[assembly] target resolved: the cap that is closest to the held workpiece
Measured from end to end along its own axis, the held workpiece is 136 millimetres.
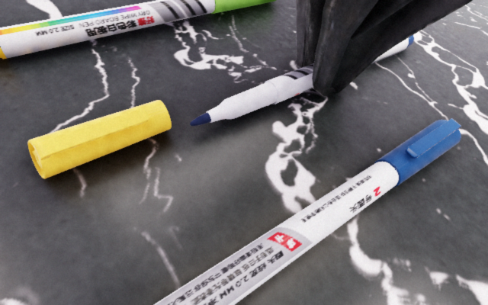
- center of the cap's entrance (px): (164, 114)
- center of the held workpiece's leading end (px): (190, 124)
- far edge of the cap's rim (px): (161, 116)
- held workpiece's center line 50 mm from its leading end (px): (293, 83)
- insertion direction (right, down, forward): [-0.81, 0.38, -0.45]
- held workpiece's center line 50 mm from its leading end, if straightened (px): (295, 84)
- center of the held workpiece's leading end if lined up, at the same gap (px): (179, 109)
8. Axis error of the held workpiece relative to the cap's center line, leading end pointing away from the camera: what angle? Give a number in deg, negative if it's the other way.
-1
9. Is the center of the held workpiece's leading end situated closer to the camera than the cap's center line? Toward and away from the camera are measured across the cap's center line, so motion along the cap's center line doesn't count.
yes
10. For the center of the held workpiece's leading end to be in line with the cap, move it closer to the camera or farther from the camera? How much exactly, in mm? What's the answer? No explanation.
farther, 4.8 mm
